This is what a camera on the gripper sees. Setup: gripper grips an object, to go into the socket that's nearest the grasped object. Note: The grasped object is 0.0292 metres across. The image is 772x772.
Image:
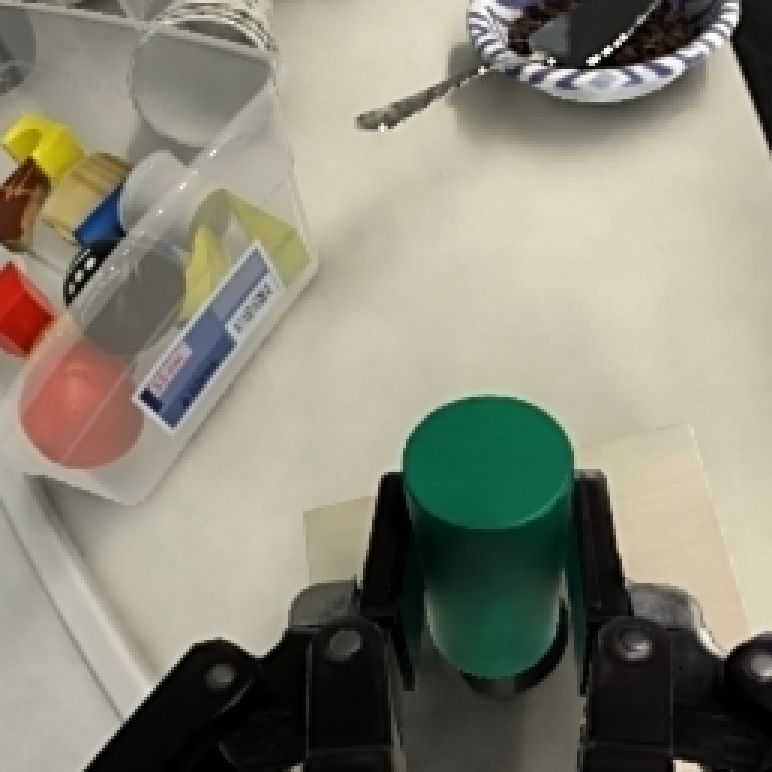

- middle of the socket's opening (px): (499, 627)
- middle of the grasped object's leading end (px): (493, 620)
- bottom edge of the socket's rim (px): (498, 696)
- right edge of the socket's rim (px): (569, 625)
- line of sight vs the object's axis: 26°
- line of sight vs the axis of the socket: 15°
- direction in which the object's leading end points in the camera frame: [-0.01, 0.65, 0.76]
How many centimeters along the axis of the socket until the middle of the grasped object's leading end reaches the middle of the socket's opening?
Can't tell exactly at this size: probably 0.00 to 2.10 cm. A closer look would help.
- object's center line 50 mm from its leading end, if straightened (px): (440, 559)
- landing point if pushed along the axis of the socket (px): (499, 627)
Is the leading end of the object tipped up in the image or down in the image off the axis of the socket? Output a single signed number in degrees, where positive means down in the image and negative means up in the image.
+14
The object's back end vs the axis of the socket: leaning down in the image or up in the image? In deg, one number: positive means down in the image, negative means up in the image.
-14
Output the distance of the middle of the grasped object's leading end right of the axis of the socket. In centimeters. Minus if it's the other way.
0.00
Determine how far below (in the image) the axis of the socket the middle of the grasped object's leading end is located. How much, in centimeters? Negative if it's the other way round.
0.00
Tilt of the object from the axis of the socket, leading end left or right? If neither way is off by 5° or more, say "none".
left
